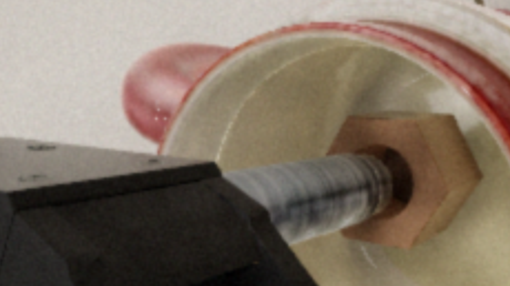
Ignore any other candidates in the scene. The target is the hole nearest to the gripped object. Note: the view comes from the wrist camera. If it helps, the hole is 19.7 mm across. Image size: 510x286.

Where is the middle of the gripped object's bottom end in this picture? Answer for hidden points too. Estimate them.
(367, 184)

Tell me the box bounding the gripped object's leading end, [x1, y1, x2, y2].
[342, 154, 394, 213]

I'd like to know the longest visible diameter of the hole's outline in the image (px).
78

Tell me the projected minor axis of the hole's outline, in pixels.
70

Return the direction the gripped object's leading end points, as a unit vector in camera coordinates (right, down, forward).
[0.64, -0.11, 0.76]

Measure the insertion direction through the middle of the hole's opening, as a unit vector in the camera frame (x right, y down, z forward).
[0.60, -0.13, 0.79]

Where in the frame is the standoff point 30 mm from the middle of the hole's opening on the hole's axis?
(317, 201)

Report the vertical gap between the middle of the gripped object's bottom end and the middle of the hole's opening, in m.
0.0009

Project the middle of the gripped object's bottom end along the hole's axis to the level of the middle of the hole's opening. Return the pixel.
(369, 183)

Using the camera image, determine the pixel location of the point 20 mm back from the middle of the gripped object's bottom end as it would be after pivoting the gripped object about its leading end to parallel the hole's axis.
(329, 196)

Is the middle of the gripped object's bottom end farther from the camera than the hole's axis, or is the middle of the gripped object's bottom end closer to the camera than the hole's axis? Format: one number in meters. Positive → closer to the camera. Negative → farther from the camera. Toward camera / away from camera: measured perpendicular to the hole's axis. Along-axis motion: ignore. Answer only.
-0.0022

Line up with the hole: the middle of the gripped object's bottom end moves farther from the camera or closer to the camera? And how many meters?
0.0022 m closer

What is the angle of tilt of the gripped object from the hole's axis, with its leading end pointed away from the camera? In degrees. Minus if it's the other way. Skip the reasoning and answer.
-2

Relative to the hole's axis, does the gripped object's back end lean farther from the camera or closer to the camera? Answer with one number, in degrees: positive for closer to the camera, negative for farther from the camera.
-2

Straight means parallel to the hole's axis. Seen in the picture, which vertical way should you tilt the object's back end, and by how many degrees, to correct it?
Down, 2°

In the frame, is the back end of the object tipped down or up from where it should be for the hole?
up
